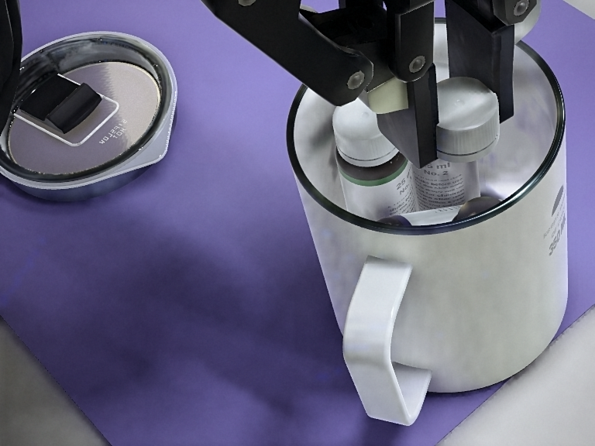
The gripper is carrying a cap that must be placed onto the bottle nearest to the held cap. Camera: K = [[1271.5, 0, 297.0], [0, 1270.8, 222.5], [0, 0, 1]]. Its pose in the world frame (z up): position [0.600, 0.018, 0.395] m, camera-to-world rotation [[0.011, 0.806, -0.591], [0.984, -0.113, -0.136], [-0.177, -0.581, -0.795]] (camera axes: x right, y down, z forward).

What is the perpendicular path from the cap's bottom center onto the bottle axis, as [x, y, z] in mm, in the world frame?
[5.9, 3.8, 0.0]

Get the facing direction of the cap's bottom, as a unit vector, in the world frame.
[0.05, -0.05, -1.00]

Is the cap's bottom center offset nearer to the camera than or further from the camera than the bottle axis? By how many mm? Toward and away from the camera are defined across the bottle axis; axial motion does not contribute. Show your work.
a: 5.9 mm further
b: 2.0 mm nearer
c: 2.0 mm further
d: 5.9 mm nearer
Bottom at [461, 135], bottle at [483, 217]
Gap along the axis ≈ 32.8 mm
Pushed straight on, it lands at [469, 203]
Its miss has a component of 15.6 px further from the camera
Scale that way ≈ 2.65 px/mm
Offset = 15.6 / 2.65 = 5.9 mm
So: a

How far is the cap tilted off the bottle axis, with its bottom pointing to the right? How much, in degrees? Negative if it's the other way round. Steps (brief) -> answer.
Bottom at [461, 135]
10 mm back along its center line: [460, 111]
If it were straight, that would be at [458, 112]
The difference has a component of 1.9 px to the right
At about 3.62 px/mm, that's 1.9 / 3.62 = 0.5 mm
Its top leans asin(0.5 / 10) = 3° that way, so its bottom points to the left
So: -3

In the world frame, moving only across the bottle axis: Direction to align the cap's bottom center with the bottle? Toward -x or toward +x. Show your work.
Move to the right ≈ 3.9 mm, along [0.01, 1.00, 0.00]
Move further from the camera ≈ -5.9 mm, along [-1.00, 0.01, 0.00]
x: 3.9 × 0.01 + -5.9 × -1.0 = 5.9 mm
So: +x

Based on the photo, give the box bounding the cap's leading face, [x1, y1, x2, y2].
[423, 107, 499, 163]

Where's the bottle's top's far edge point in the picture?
[481, 196]

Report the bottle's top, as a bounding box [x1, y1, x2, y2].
[457, 196, 509, 239]

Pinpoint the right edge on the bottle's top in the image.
[510, 214]

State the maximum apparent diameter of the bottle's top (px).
53

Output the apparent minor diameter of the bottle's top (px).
42

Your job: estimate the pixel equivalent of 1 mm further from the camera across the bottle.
2.7

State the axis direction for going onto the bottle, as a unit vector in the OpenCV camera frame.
[0.18, 0.58, 0.79]

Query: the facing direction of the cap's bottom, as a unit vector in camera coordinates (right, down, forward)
[0.12, 0.62, 0.77]

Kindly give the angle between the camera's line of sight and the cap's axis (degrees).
42
